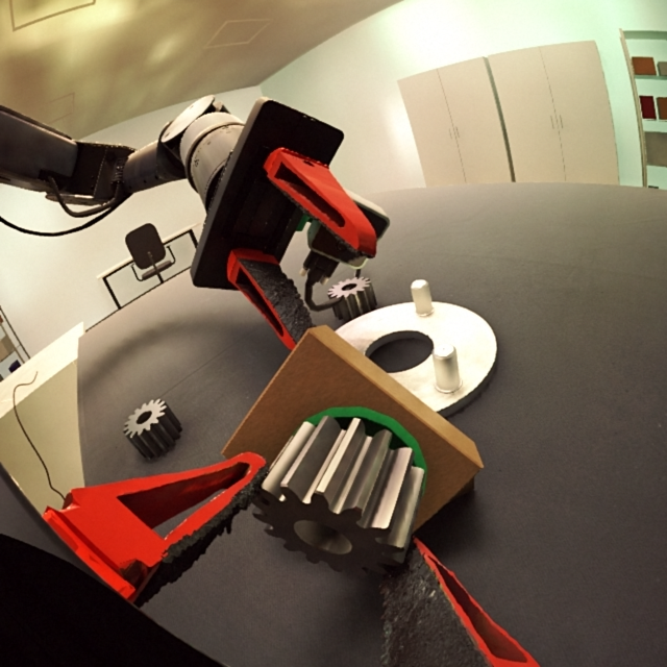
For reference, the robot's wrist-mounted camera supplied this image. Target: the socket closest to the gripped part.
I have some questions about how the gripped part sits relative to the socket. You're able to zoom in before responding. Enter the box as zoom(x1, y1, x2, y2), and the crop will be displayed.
zoom(210, 260, 500, 550)
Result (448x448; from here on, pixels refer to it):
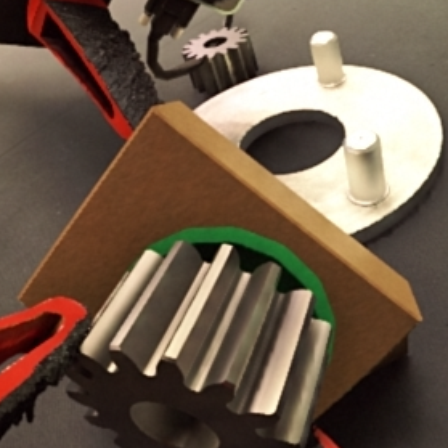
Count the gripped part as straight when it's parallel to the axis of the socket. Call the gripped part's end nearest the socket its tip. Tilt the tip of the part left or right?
Left
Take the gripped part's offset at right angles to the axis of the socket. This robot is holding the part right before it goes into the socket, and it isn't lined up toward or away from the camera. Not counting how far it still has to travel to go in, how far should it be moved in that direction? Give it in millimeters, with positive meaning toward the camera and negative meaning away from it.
-10.1 mm
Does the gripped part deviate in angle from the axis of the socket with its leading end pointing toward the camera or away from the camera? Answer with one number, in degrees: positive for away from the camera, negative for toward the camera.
-24
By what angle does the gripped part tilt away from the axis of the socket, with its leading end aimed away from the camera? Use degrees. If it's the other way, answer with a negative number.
-24
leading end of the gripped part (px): (224, 322)
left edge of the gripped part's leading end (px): (125, 279)
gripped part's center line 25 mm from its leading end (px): (174, 428)
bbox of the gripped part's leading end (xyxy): [126, 238, 331, 385]
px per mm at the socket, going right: 4.5
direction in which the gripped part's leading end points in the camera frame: [0.37, -0.45, 0.82]
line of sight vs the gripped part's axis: 53°
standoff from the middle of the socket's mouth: 13.3 mm
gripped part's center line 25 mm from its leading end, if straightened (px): (194, 393)
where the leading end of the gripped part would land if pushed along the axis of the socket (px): (235, 295)
